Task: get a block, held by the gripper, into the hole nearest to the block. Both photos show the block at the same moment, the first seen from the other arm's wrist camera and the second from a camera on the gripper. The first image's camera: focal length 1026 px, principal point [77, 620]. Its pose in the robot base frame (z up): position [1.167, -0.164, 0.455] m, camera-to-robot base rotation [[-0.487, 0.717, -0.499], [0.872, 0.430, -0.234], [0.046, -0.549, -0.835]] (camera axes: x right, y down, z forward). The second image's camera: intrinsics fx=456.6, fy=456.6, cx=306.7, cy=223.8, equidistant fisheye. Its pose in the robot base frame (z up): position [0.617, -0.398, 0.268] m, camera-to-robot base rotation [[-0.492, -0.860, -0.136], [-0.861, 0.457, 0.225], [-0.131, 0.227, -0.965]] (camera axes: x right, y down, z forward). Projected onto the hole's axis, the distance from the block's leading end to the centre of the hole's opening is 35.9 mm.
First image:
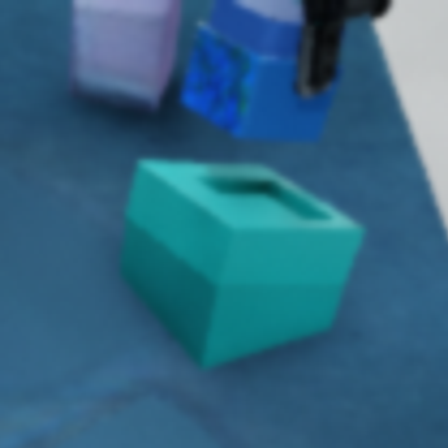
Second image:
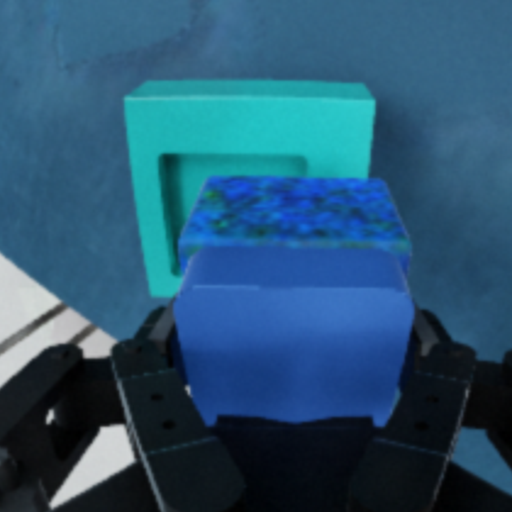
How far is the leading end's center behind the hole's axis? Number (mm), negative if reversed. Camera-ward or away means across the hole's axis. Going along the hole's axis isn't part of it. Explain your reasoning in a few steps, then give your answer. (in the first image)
The first image: leading end at [249, 121], hole at [264, 198]
The second image: leading end at [293, 255], hole at [233, 220]
Let g be the gap along the axis, d the offset away from the first image's camera, and s the offset to the right in the first image
s ≈ -22.5 mm
In the first image it looks 38.8 mm out along the axis: 0.97 g + 0.26 d = 38.8
In the second image it looks 25.2 mm across the axis (right is positive): 0.87 d - 0.49 s = 25.2
Solving: g = 35.6 mm, d = 16.3 mm
Answer: +16.3
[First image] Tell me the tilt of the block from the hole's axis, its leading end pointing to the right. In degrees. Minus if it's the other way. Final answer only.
0
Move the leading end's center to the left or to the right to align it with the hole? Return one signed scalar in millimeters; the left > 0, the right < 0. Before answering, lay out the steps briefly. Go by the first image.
Leading end at [249, 121], hole at [264, 198]
Gap along the axis ≈ 35.9 mm
Pushed straight in, it lands at [231, 181]
Its miss has a component of 36.0 px to the left
Scale that way ≈ 1.6 px/mm
Offset = 36.0 / 1.6 = 22.5 mm
Answer: -22.5
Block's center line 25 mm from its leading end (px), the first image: [261, 77]
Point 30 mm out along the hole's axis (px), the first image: [280, 147]
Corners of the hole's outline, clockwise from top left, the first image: [193, 177], [272, 179], [336, 219], [255, 219]
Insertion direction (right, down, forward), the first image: [-0.20, 0.75, 0.63]
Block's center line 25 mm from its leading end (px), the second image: [293, 295]
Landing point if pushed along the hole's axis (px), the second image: [293, 211]
